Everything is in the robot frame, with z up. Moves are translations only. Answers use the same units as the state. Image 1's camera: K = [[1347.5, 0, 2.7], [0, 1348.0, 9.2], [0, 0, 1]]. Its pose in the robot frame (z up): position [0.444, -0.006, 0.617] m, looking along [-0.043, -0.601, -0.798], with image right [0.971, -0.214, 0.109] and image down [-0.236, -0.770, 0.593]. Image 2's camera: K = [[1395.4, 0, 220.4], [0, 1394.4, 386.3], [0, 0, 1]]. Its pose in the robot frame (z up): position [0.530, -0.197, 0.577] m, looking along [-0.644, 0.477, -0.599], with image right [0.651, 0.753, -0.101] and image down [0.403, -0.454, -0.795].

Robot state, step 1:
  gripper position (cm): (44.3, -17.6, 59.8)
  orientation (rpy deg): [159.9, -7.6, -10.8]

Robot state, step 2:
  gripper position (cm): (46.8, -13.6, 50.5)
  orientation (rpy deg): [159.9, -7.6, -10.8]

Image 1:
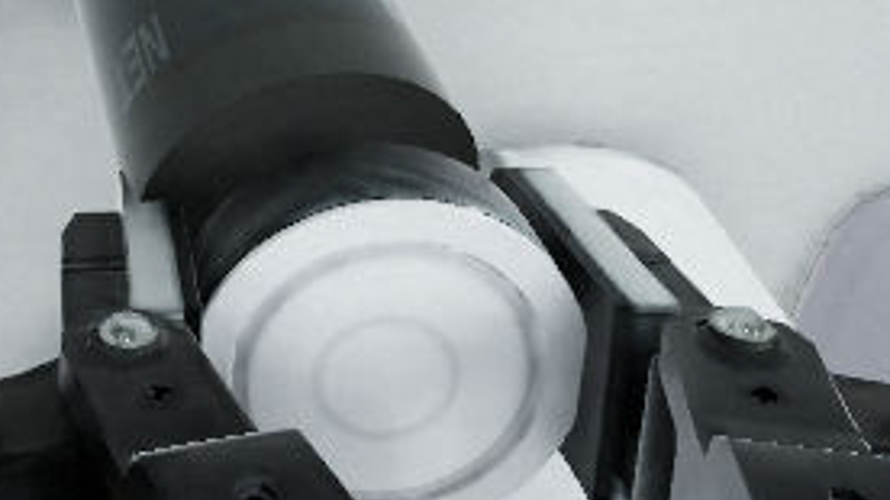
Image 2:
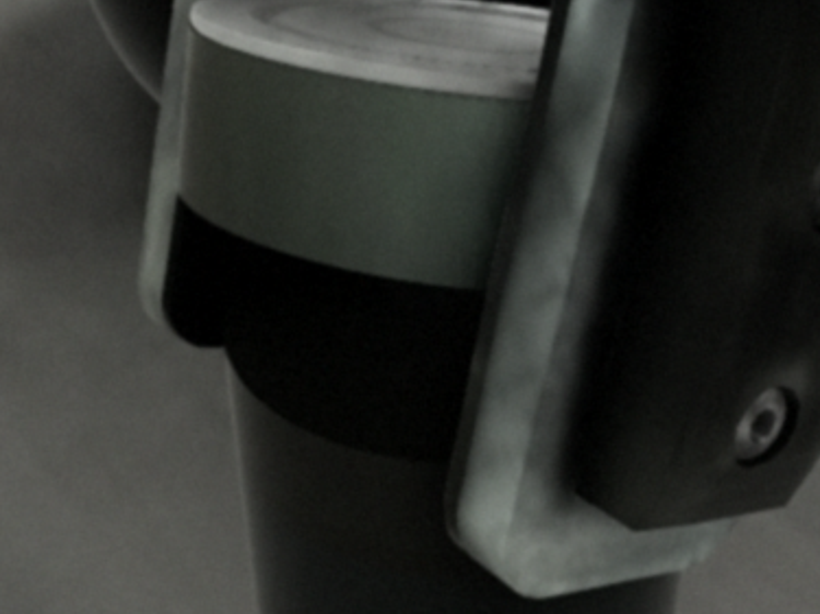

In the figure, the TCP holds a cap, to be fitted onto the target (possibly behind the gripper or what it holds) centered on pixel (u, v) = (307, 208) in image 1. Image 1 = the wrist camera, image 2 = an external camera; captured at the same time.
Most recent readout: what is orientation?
[159.9, -7.6, -10.8]
